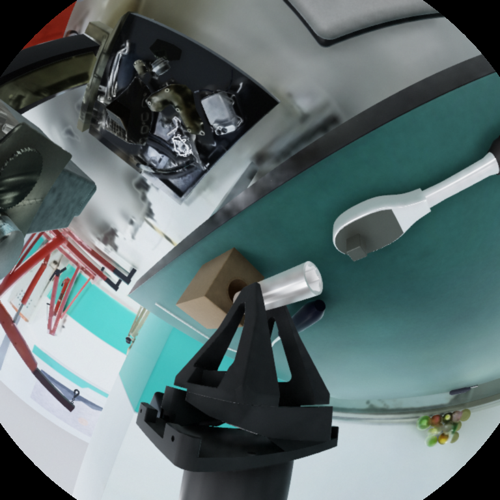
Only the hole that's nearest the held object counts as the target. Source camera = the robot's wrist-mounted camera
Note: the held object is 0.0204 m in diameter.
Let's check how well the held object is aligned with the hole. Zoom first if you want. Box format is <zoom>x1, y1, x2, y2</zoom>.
<zoom>210, 210, 340, 340</zoom>
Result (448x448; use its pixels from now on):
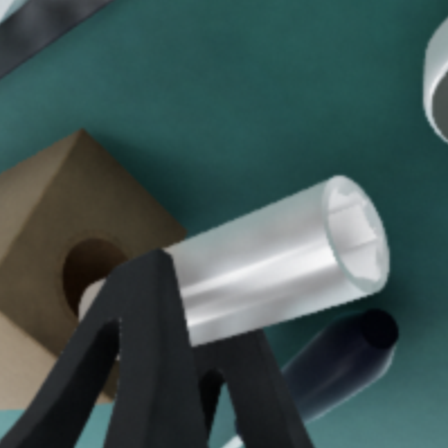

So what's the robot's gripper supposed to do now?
Tilt the held object's tail end 3 deg down in the image and 2 deg toward the camera, pivoting on its leading end. Shift the held object 8.4 mm up in the image and 3.9 mm away from the camera. Then guide it straight in.

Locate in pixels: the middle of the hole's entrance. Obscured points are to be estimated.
[100, 284]

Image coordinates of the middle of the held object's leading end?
[108, 320]

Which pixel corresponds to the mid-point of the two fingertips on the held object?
[183, 284]

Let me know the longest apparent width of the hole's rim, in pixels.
94 px

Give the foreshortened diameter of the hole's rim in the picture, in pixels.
73 px

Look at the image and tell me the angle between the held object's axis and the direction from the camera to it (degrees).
42 deg

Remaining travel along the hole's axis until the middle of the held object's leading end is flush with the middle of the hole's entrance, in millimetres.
4.1 mm

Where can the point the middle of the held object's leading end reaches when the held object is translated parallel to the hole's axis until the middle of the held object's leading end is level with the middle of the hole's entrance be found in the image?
[97, 323]
